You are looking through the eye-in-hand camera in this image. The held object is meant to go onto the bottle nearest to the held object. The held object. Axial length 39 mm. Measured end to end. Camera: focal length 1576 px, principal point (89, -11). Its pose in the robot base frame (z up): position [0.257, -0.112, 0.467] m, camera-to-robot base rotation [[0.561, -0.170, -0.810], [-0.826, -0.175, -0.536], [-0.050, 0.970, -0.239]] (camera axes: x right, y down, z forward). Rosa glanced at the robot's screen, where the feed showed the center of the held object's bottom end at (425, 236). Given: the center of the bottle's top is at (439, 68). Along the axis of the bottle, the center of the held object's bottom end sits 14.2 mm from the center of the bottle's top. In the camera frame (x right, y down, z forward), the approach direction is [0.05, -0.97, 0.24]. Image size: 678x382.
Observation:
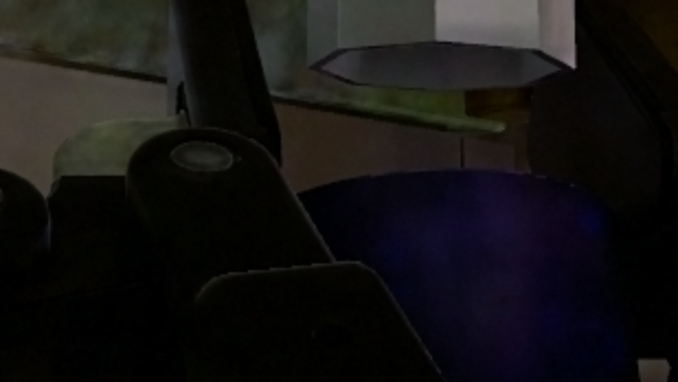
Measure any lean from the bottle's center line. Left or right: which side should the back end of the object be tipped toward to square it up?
Left
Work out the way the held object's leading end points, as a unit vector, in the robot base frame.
[-0.23, -0.12, -0.96]
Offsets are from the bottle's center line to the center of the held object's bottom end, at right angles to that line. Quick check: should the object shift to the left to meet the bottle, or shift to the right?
It should shift to the right.
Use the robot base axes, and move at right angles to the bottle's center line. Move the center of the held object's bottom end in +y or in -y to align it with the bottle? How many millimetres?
6.8 mm +y
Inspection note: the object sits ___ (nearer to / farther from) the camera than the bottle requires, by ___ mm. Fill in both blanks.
Farther from, 10.7 mm
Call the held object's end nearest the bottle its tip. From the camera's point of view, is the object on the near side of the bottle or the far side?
The far side.
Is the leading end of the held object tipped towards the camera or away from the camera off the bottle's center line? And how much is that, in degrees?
14 degrees away
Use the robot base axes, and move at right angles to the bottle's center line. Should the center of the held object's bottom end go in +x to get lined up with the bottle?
yes
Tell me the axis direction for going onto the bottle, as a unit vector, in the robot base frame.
[0.00, 0.00, -1.00]
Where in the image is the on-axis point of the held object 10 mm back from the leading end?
(434, 339)
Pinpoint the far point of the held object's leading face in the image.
(429, 294)
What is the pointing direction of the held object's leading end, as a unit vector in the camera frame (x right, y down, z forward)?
[0.02, -0.87, 0.48]
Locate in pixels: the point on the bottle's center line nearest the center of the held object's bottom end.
(439, 225)
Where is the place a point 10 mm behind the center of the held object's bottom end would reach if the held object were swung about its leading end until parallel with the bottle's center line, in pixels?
(425, 343)
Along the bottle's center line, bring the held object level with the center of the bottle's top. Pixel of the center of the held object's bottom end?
(425, 89)
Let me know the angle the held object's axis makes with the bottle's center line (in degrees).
15
